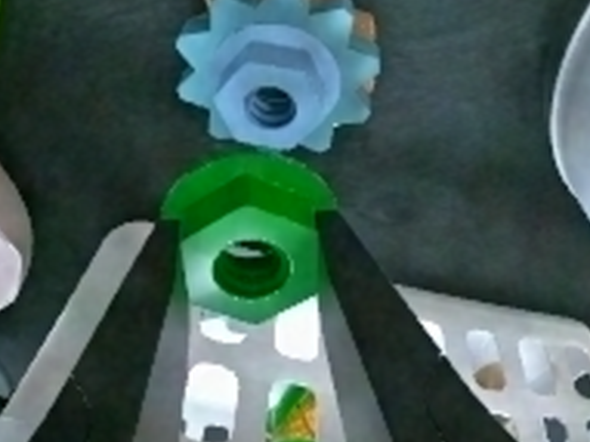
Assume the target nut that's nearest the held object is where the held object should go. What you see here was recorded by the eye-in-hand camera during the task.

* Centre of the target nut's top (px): [269, 108]
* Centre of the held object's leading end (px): [249, 229]
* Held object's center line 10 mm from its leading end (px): [251, 262]
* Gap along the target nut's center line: 37.1 mm
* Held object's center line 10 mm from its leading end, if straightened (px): [241, 271]
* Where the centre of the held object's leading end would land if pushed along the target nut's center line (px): [270, 110]
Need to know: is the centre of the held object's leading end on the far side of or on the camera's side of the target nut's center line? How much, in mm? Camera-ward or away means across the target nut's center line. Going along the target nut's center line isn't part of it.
Far side, 0.5 mm
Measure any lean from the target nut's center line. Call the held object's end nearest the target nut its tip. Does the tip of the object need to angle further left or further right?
Further right
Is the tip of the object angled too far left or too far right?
Too far left
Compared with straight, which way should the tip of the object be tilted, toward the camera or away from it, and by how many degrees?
Toward the camera, 15.3°
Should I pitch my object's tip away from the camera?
No.
